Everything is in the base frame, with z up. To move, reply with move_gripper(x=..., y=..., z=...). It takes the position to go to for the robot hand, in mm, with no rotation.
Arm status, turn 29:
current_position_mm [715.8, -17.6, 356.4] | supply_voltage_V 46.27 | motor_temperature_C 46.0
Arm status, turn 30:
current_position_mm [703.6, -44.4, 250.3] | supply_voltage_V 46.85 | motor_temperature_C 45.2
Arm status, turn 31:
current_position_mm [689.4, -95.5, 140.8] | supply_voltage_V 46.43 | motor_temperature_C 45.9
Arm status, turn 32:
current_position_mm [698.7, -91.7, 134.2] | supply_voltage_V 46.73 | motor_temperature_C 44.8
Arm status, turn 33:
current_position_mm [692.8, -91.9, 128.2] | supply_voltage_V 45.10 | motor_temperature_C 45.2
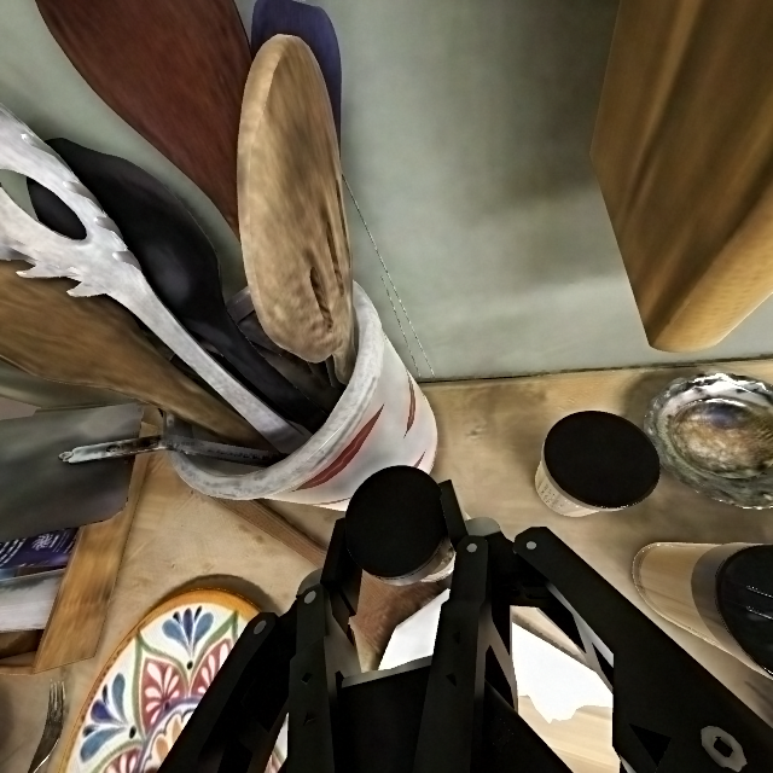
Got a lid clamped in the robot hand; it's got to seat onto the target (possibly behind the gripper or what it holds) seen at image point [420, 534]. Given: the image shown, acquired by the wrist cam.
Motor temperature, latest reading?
45.2 C

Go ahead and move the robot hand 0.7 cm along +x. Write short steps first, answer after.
Now at [692.8, -91.9, 128.2]
Move by [7.0, 0.0, 0.0]
x: 692.8 + 7.0 = 699.8
y: -91.9 + 0.0 = -91.9
z: 128.2 + 0.0 = 128.2
=> move_gripper(x=699.8, y=-91.9, z=128.2)
